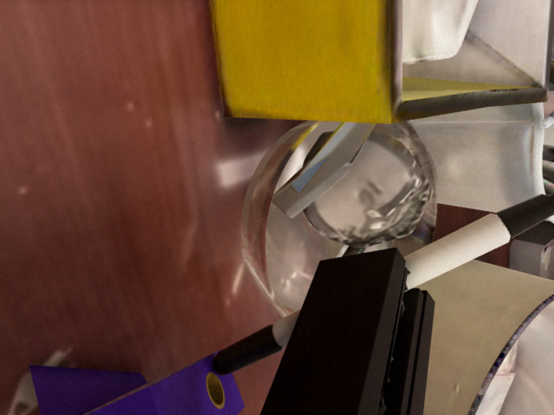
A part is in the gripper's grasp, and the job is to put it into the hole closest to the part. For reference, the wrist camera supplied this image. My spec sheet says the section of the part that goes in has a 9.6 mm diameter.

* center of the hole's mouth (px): (215, 390)
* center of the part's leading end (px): (217, 366)
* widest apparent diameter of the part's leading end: 22 px
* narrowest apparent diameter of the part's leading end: 12 px
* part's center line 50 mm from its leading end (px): (331, 310)
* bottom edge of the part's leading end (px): (221, 376)
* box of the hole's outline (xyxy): [207, 375, 223, 405]
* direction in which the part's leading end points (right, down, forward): [-0.82, 0.49, 0.30]
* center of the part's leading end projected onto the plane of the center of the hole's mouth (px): (213, 367)

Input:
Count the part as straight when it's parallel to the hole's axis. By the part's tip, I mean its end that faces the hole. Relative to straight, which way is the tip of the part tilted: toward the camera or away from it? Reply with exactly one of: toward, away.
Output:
away

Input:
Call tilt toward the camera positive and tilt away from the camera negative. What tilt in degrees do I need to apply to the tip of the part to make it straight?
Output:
+10°

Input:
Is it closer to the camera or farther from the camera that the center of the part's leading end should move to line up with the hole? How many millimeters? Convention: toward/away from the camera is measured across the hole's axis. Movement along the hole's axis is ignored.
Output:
closer, 4.6 mm

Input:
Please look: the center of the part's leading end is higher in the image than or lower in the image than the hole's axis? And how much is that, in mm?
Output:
higher, 7.5 mm
